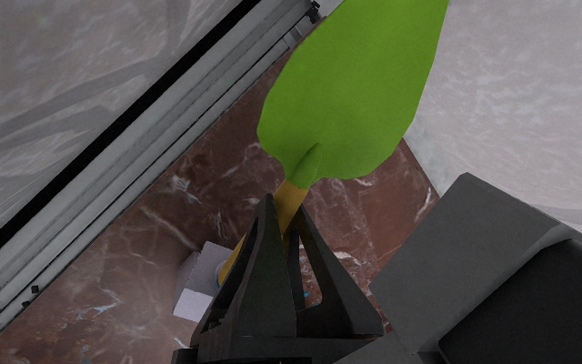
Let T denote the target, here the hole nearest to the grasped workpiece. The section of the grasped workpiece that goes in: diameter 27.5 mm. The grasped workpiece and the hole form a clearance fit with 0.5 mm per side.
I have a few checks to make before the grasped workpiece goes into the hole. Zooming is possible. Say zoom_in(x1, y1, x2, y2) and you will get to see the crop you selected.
zoom_in(190, 190, 360, 360)
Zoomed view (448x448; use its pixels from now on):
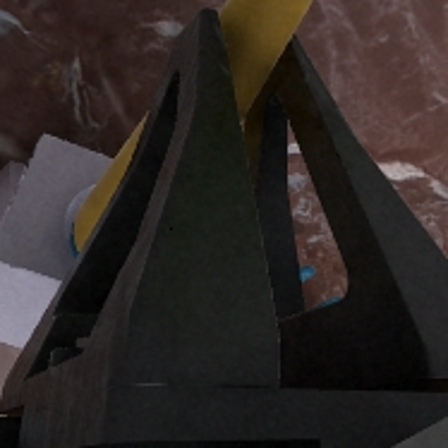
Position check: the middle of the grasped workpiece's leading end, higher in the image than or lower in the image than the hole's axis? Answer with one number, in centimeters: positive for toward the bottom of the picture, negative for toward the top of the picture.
0.88
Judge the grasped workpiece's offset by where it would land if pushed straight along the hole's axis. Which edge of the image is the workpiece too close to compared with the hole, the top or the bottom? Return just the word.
bottom
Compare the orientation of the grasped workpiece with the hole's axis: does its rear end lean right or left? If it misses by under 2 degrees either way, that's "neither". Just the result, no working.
neither
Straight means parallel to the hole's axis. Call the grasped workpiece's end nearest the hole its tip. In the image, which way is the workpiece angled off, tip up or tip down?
Tip down
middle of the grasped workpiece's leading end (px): (114, 242)
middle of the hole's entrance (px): (111, 225)
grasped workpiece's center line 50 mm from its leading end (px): (183, 136)
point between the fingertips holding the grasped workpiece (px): (236, 32)
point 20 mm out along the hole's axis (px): (133, 193)
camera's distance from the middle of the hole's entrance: 21.7 cm
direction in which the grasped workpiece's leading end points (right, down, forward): [-0.46, 0.74, 0.49]
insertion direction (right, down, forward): [-0.45, 0.68, 0.57]
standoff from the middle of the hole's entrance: 0.72 cm
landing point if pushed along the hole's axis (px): (106, 253)
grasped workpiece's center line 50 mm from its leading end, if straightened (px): (178, 151)
